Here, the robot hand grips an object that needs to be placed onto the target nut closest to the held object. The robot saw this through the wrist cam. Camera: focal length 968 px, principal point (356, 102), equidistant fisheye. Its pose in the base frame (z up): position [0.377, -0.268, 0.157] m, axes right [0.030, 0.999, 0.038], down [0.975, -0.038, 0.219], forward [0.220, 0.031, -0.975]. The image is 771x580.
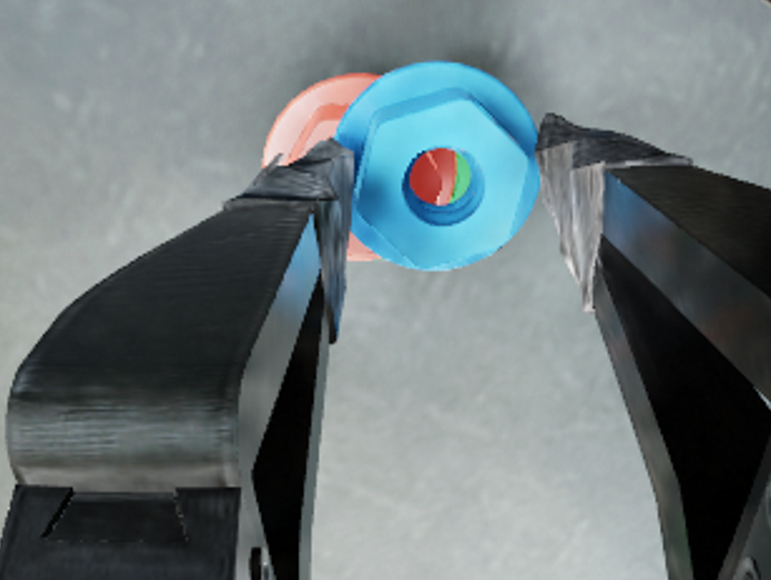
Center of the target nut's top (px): (362, 188)
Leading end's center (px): (435, 166)
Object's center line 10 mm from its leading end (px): (442, 181)
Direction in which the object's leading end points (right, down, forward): [-0.01, -0.16, 0.99]
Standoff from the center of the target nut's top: 4.1 mm
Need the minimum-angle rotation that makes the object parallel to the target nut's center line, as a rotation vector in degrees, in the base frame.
[-1, 3, 0]
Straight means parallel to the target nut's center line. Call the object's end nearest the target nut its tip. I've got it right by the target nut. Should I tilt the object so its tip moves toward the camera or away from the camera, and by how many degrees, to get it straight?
Tip toward the camera, 3.7°
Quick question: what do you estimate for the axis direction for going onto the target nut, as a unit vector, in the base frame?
[0.00, 0.00, -1.00]
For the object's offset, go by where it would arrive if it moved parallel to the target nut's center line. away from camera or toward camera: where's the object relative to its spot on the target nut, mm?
toward camera, 1.7 mm
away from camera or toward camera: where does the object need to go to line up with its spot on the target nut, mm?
away from camera, 1.7 mm
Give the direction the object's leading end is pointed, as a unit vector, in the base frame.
[0.06, 0.02, -1.00]
